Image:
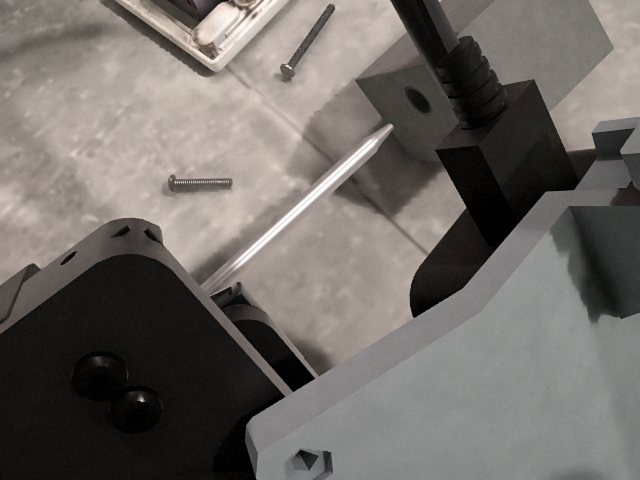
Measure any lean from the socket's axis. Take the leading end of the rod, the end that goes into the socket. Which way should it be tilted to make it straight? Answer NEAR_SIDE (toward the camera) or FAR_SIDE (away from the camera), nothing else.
NEAR_SIDE
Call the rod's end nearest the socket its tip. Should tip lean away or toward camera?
toward
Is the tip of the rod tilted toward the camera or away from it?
away
